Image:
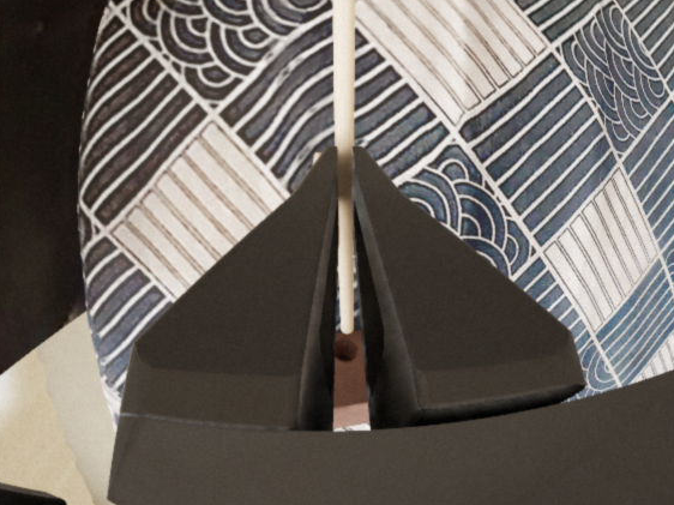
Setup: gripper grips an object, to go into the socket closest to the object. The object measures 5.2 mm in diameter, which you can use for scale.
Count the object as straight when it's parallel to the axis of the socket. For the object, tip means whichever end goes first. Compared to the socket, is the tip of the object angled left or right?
Right.
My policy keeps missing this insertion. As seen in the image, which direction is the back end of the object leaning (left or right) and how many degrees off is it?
Left, 9 degrees
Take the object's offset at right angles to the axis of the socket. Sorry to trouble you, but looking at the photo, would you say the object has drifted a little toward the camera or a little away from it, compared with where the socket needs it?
away
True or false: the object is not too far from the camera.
False
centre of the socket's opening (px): (345, 350)
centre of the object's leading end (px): (347, 329)
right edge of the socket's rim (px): (358, 353)
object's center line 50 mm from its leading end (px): (345, 232)
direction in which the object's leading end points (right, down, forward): [-0.01, 0.78, 0.62]
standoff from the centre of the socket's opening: 0.46 cm
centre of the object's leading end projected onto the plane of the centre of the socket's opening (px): (345, 335)
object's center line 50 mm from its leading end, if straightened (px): (370, 235)
